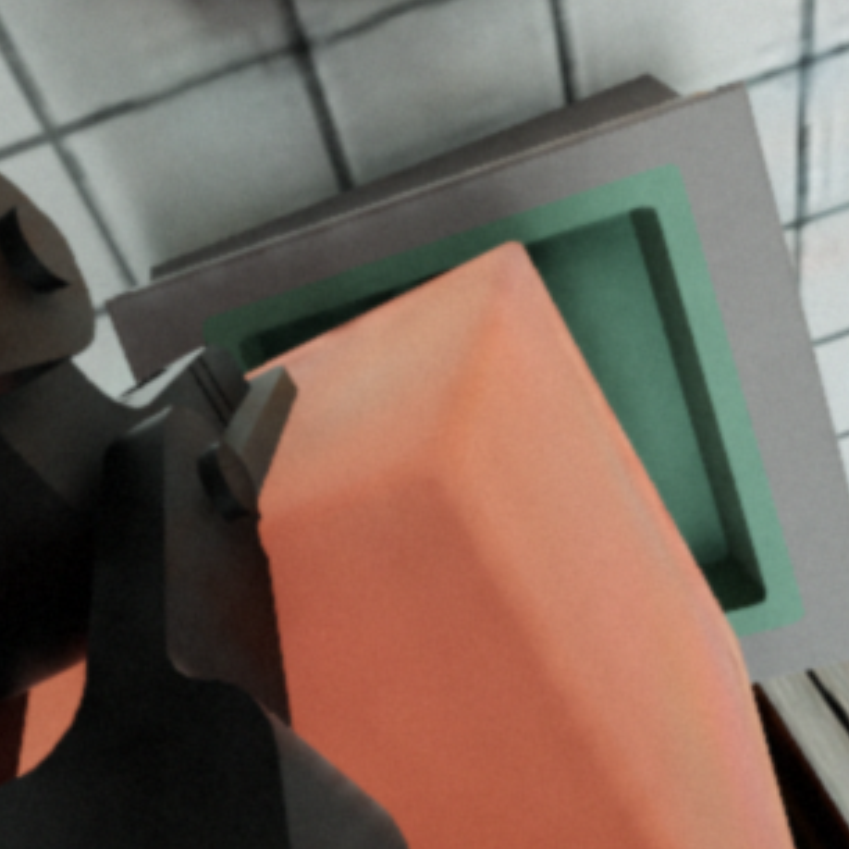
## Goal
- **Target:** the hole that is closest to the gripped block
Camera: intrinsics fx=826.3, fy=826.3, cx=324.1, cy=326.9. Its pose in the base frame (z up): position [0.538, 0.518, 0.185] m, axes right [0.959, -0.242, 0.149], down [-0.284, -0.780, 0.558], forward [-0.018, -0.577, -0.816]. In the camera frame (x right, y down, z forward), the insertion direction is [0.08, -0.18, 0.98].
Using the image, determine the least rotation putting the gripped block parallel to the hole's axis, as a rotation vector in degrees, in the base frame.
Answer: [-4, 12, -6]

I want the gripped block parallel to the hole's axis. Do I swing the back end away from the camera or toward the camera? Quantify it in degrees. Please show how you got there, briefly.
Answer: Leading end at (423, 526)
30 mm back along its center line: (381, 651)
If it were straight, that would be at (431, 630)
The difference has a component of 16.7 px away from the camera
At about 7.53 px/mm, that's 16.7 / 7.53 = 2.2 mm
Its back end leans asin(2.2 / 30) = 4° that way, so its leading end points toward the camera
=> Toward, 4 degrees

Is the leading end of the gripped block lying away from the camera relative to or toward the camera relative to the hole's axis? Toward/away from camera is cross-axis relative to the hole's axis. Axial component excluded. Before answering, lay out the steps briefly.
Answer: Leading end at (423, 526), hole at (503, 471)
Gap along the axis ≈ 9.9 mm
Pushed straight in, it lands at (421, 501)
Its miss has a component of 14.9 px away from the camera
Scale that way ≈ 5.68 px/mm
Offset = 14.9 / 5.68 = 2.6 mm
=> Away

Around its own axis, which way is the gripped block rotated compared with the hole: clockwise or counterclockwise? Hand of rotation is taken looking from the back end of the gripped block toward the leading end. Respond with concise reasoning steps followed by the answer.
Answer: Across its leading end, its midline runs from (313, 338) to (525, 702)
Matched to the hole, that would run from (350, 323) to (488, 709)
So it's rolled about 11° counterclockwise
=> Counterclockwise

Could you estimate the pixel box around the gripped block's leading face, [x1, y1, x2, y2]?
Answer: [145, 232, 742, 749]

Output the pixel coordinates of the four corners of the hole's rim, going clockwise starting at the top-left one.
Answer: (235, 339), (656, 200), (769, 601), (370, 705)
